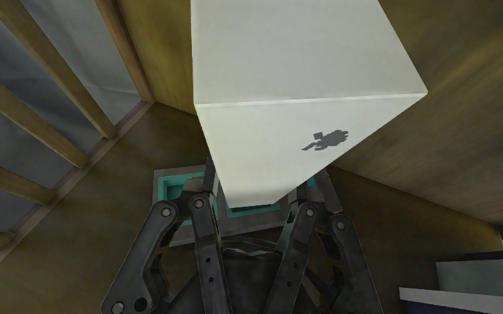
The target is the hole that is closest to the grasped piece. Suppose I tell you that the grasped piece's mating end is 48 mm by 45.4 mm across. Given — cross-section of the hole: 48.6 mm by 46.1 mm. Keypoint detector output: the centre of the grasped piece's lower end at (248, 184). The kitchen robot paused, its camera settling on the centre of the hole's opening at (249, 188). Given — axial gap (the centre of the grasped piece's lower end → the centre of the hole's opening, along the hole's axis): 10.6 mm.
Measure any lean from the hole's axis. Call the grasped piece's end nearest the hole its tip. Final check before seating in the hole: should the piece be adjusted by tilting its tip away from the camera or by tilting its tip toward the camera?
It should be adjusted by tilting its tip 10° toward the camera.
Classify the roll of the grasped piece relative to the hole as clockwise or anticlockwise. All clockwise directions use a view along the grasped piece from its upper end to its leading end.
clockwise
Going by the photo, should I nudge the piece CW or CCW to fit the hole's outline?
Nudge it 4° CCW.
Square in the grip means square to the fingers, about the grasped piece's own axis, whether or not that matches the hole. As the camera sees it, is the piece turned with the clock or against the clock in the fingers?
against
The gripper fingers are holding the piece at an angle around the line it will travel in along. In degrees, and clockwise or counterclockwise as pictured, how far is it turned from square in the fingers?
10 degrees, counterclockwise
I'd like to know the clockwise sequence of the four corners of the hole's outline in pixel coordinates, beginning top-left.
(225, 173), (265, 168), (275, 205), (230, 212)
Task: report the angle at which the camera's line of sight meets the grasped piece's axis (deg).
13
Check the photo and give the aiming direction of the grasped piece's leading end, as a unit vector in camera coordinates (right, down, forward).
[-0.07, 0.36, 0.93]
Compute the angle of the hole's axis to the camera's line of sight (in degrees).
22
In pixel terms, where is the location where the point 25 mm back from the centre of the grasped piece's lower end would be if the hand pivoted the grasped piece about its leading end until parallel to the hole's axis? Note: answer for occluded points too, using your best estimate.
(251, 174)
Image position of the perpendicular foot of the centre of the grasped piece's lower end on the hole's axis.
(250, 185)
